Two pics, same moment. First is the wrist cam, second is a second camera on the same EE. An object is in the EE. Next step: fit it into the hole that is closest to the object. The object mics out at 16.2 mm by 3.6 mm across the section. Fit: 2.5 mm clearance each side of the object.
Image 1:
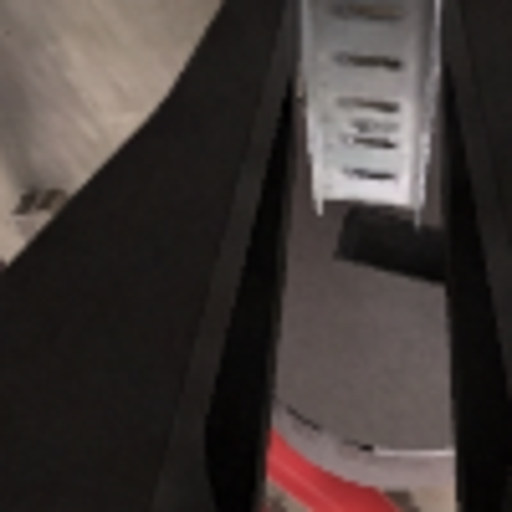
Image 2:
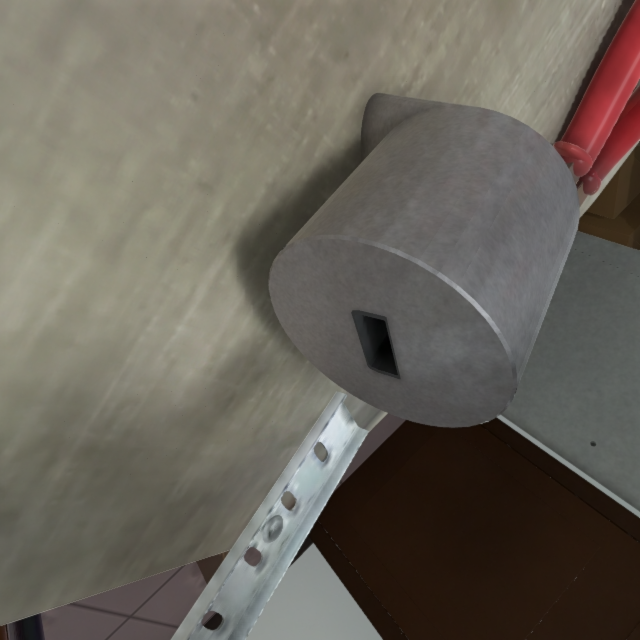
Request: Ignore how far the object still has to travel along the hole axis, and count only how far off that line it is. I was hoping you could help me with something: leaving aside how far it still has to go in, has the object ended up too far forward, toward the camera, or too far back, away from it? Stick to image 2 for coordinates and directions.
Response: back
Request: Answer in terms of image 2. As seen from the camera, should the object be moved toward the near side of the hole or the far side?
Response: near
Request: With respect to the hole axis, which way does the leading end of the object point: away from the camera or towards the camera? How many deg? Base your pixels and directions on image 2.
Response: towards, 2°
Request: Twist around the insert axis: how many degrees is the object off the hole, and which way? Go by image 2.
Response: 8°, counterclockwise
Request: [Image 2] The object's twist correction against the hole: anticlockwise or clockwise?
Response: The twist correction is clockwise.
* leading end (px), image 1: (369, 210)
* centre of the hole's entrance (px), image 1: (410, 249)
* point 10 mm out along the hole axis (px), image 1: (413, 233)
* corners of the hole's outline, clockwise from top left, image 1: (355, 209), (478, 241), (466, 290), (342, 257)
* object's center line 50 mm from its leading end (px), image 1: (369, 76)
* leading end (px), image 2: (352, 411)
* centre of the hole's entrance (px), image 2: (376, 345)
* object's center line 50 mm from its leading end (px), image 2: (223, 618)
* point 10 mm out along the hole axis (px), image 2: (357, 375)
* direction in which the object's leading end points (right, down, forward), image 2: [0.54, -0.70, 0.47]
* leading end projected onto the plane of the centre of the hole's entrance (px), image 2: (381, 363)
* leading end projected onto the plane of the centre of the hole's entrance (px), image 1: (367, 237)
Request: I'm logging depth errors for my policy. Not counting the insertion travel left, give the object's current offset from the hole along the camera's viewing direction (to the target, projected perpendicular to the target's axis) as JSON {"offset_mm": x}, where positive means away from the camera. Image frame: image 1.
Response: {"offset_mm": 0.9}
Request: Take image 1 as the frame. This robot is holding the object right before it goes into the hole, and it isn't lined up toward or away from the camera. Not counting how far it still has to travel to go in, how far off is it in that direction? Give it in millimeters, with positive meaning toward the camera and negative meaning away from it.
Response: -0.9 mm
